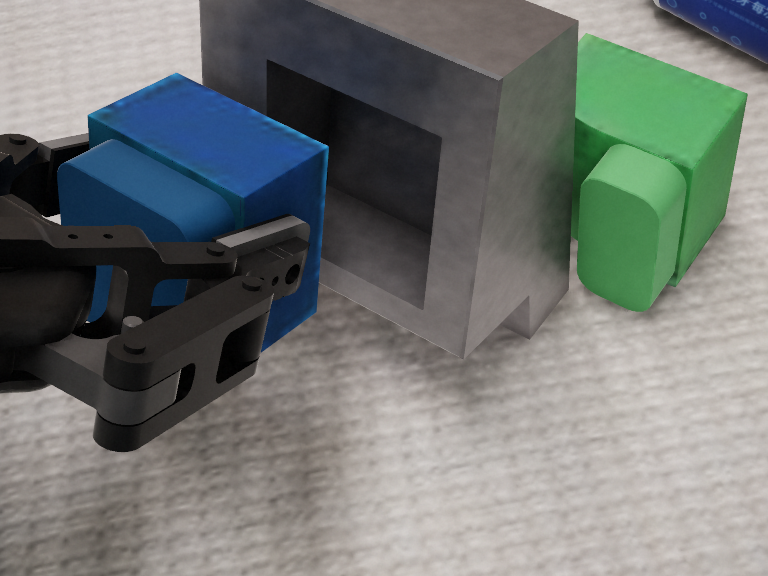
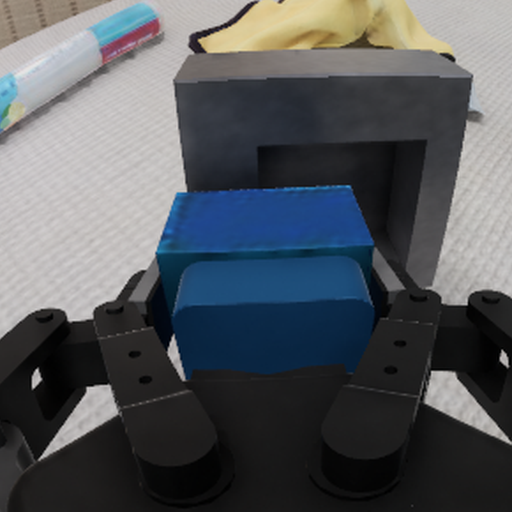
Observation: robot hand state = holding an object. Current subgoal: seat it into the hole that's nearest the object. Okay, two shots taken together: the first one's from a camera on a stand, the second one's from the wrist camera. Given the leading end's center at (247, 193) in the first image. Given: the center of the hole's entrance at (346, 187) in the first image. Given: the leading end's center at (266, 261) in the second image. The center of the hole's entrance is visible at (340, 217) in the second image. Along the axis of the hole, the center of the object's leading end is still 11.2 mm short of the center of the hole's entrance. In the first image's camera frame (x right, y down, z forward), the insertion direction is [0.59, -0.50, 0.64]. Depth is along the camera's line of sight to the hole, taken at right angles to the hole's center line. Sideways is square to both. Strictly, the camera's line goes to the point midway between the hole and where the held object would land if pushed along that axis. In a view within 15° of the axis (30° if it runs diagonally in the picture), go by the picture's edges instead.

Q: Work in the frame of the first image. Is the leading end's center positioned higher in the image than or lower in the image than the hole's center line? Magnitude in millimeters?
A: Higher, 16.5 mm
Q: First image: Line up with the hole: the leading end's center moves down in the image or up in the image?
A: Down
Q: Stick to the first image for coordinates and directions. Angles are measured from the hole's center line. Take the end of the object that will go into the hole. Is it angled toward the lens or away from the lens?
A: Away from the lens
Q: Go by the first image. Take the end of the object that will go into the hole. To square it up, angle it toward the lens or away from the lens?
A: Toward the lens
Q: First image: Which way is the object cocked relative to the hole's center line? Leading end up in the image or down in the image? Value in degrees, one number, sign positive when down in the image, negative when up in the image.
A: +2.9
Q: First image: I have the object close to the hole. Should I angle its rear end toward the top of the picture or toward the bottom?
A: Bottom
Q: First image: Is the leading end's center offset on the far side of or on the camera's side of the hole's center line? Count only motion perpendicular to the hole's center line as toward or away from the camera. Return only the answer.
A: Far side
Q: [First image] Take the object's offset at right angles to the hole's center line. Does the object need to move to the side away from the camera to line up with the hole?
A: No
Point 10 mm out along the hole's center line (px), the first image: (326, 202)
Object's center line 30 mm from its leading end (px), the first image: (182, 233)
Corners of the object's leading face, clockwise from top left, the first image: (176, 71), (329, 146), (317, 312), (178, 234)
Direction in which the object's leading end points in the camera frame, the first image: [0.60, -0.45, 0.66]
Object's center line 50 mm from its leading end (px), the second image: (269, 358)
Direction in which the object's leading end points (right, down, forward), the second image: [-0.04, -0.42, 0.91]
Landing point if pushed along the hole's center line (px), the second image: (265, 244)
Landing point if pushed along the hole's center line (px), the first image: (270, 178)
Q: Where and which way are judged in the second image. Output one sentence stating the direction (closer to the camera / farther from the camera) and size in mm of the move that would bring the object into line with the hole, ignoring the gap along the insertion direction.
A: Move it 5.9 mm closer to the camera.
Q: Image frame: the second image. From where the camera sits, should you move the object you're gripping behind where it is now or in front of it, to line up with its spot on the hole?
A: In front
